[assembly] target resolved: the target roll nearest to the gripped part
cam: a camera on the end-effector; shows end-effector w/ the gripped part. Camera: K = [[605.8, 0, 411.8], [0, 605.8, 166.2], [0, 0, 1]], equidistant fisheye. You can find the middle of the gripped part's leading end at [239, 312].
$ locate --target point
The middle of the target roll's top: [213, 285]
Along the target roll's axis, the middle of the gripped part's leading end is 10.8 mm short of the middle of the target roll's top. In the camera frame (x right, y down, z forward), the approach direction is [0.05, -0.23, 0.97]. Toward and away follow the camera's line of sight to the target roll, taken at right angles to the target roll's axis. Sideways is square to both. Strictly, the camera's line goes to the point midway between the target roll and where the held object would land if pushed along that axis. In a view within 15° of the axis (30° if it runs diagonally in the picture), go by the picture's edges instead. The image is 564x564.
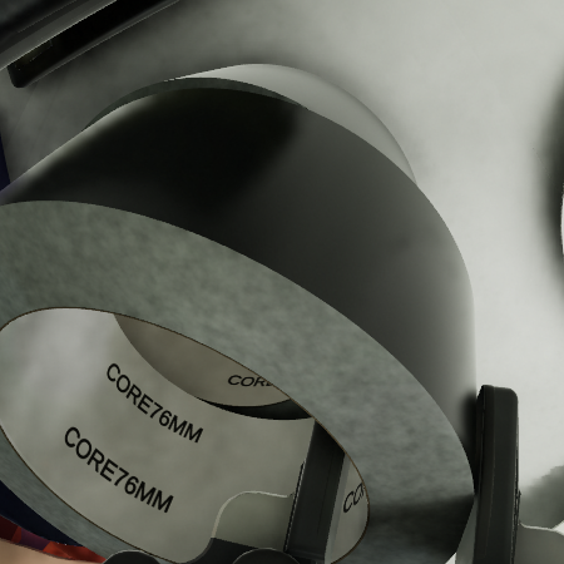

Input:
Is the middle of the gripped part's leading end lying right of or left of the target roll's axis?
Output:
right
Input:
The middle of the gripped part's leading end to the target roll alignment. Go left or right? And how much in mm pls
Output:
left, 9 mm
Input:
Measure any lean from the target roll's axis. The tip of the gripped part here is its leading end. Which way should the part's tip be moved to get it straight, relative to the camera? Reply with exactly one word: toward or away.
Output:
away
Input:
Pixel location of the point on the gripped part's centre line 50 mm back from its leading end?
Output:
[162, 470]
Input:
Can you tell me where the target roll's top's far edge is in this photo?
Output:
[129, 401]
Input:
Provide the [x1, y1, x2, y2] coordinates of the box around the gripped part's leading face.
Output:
[45, 87, 473, 459]
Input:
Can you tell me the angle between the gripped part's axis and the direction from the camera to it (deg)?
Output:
43°
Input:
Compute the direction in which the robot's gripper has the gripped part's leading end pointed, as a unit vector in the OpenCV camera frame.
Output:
[0.08, -0.41, 0.91]
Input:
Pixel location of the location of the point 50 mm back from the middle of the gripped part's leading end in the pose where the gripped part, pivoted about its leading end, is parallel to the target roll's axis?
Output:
[157, 435]
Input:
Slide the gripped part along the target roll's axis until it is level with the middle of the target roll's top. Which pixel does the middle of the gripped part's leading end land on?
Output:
[252, 293]
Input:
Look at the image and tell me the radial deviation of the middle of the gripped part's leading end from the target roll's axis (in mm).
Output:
11 mm
